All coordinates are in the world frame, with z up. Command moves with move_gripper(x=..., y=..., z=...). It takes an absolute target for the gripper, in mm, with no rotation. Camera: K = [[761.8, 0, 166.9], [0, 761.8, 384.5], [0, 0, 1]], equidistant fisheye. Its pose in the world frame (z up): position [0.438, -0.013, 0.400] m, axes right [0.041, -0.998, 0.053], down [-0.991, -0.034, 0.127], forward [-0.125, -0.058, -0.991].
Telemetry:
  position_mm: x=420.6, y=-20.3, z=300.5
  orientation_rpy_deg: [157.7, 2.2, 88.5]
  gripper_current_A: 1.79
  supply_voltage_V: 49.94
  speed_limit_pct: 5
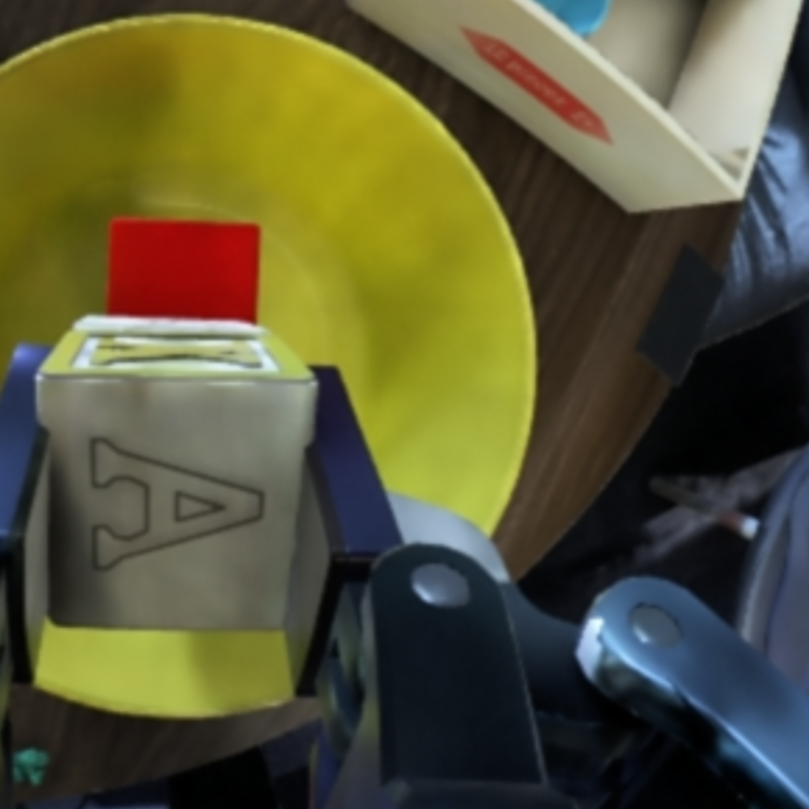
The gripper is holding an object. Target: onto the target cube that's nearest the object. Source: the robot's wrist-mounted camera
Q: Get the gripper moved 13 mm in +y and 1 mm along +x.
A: move_gripper(x=421.6, y=-7.3, z=300.5)
